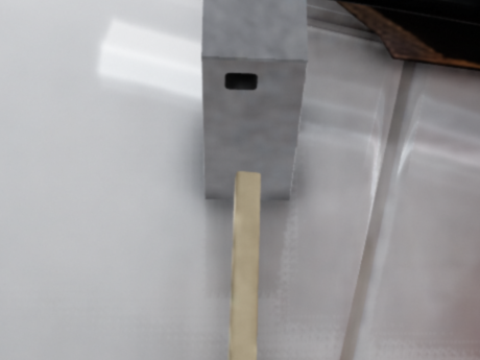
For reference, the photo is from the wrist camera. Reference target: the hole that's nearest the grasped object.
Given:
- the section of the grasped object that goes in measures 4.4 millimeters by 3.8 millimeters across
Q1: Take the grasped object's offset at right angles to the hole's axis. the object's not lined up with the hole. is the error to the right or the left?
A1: to the right
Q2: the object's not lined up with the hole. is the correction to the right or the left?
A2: to the left
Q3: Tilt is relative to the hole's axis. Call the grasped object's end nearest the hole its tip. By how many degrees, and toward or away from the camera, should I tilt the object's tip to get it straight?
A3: 2 degrees, toward the camera.
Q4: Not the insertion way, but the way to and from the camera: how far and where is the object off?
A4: 4.4 mm too far from the camera
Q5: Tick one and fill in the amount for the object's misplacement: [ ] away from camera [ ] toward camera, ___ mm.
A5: Away from camera, 4.4 mm
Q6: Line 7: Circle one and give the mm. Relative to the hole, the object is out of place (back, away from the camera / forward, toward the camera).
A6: Back, away from the camera, 4.4 mm
